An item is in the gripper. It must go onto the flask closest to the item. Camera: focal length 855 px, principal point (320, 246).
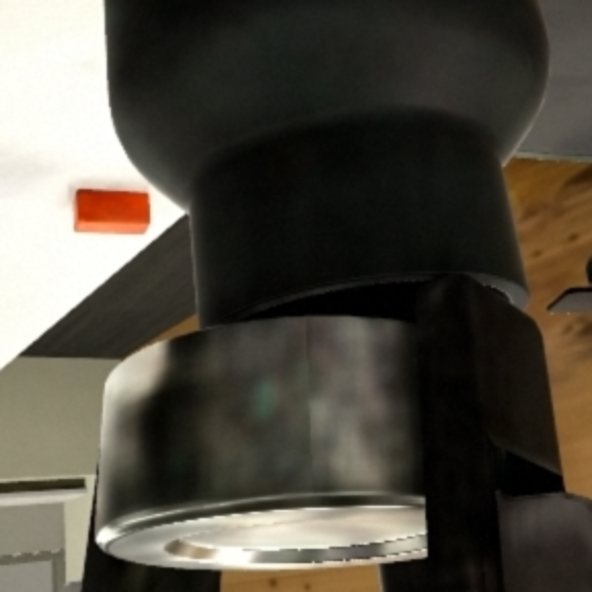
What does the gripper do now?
Tilt the item's back end 4° to the right and 7° further from the camera, pivoting on its leading end. Move the item 10.1 mm to the right and 1.5 mm nearer to the camera. Then push it straight on.
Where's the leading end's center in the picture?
(303, 388)
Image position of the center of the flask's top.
(365, 329)
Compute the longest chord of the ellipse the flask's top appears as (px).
336
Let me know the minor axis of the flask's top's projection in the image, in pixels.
85
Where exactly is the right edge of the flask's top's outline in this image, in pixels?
(529, 307)
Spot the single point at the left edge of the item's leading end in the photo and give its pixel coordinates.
(112, 400)
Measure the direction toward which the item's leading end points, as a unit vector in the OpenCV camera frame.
[-0.05, -0.89, 0.45]
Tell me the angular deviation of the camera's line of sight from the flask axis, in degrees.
76
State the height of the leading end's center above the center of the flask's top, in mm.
7.1
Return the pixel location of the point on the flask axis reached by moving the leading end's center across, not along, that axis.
(372, 376)
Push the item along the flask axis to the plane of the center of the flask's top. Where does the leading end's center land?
(298, 340)
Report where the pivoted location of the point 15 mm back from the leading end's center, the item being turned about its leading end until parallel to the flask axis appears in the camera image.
(316, 493)
